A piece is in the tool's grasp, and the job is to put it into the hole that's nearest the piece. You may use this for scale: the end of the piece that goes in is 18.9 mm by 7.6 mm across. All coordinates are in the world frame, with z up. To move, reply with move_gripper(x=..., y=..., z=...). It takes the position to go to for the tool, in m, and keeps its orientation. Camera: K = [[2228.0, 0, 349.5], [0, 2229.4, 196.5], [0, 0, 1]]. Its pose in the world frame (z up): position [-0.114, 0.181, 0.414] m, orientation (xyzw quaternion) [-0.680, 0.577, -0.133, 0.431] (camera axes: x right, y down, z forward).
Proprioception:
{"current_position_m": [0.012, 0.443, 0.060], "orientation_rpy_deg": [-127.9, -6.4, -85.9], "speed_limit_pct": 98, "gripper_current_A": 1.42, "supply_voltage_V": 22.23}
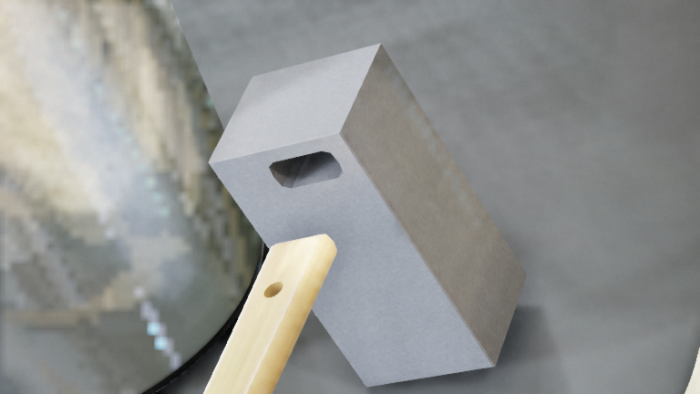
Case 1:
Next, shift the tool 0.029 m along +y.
move_gripper(x=0.012, y=0.472, z=0.060)

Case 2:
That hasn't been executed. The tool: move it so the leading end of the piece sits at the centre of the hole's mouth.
move_gripper(x=0.026, y=0.443, z=0.073)
